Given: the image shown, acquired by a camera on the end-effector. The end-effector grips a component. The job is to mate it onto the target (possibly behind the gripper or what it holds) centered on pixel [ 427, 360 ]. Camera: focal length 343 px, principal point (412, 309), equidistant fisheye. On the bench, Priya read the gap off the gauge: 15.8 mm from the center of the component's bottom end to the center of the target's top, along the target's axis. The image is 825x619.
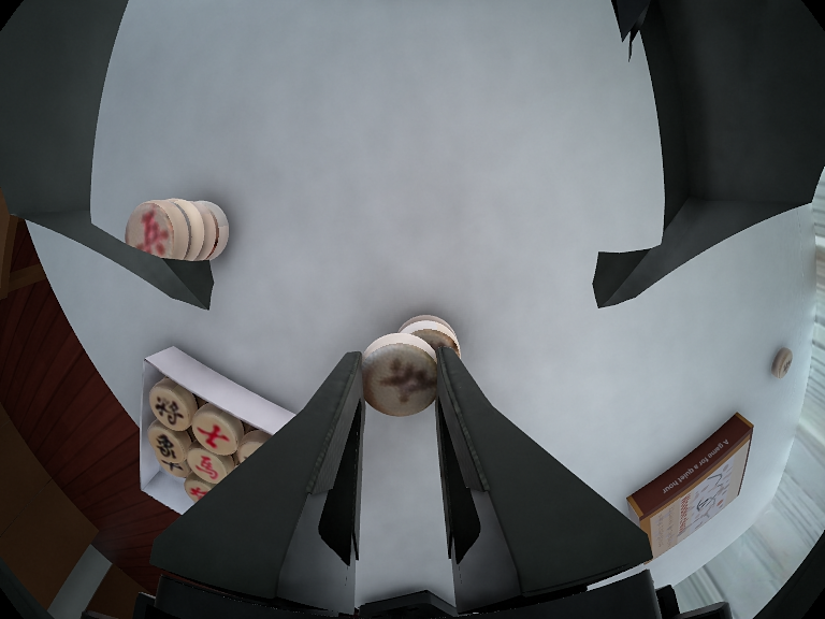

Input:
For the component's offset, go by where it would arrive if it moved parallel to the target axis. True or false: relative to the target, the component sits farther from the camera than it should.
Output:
False

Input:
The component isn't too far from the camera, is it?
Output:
No, it isn't.
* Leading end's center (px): (399, 369)
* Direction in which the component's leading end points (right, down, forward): [-0.03, -0.25, 0.97]
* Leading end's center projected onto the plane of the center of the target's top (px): (400, 349)
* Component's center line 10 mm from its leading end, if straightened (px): (399, 384)
